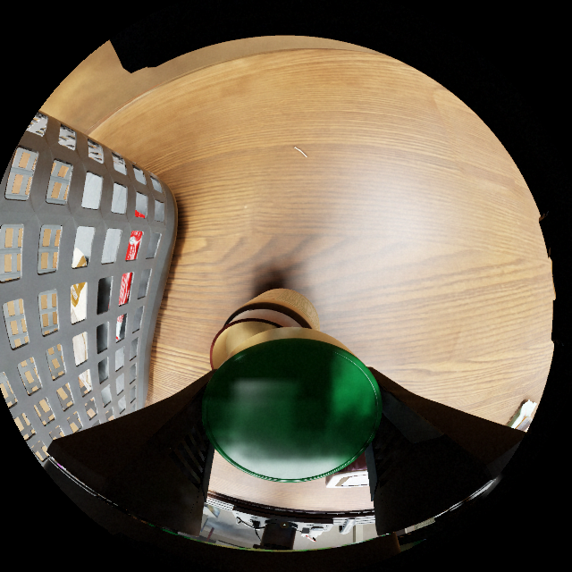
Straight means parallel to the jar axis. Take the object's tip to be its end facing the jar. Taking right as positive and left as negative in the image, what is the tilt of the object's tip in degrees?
-5.4°
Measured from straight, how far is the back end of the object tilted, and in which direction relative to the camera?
12.9°, toward the camera
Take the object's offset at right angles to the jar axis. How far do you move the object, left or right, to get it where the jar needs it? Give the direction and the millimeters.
21 mm left
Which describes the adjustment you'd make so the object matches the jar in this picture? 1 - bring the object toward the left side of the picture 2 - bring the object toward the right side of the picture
1
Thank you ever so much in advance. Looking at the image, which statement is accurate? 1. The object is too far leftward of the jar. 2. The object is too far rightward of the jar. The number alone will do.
2
